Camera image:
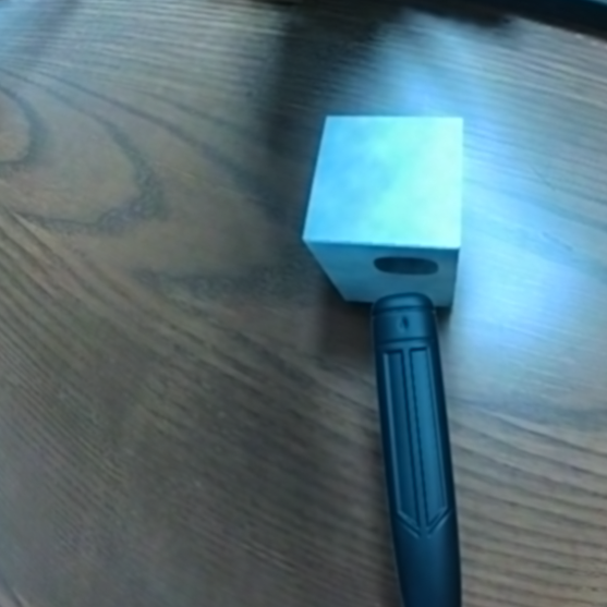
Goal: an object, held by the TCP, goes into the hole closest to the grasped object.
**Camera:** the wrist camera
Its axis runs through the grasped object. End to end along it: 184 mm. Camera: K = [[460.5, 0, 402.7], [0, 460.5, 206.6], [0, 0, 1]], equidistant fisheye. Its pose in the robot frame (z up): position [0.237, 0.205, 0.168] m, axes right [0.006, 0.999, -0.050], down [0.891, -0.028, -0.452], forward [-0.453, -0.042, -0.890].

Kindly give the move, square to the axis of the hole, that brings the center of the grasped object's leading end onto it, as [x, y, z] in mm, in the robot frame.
[0.0, -0.3, -11.3]
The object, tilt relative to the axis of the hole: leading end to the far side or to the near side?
Far side
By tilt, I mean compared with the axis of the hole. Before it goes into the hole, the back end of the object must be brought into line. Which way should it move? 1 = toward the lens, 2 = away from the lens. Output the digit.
2
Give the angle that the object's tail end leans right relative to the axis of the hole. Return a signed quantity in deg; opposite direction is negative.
9
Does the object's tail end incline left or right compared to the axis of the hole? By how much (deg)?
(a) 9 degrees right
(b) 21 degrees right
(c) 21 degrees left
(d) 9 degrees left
a
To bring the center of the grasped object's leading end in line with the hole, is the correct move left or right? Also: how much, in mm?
Right, 0.5 mm
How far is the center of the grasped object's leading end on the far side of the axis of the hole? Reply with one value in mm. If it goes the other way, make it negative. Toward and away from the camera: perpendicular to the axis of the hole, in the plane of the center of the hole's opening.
-11.3
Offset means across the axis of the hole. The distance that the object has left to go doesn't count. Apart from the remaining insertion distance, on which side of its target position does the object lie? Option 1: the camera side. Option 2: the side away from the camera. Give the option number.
1
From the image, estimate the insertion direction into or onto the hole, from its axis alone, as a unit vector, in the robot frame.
[-1.00, 0.08, 0.00]
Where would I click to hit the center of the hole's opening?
[406, 266]
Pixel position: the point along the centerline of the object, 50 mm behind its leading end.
[421, 498]
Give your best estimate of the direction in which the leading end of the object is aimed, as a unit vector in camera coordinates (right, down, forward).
[-0.09, -0.83, 0.55]
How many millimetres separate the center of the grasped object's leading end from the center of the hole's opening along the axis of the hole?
12.2 mm
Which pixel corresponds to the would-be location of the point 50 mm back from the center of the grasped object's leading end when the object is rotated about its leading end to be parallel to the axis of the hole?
[384, 495]
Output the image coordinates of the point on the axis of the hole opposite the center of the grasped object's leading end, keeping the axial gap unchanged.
[402, 307]
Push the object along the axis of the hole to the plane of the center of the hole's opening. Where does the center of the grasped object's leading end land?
[405, 252]
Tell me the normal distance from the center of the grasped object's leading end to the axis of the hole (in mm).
11.3 mm
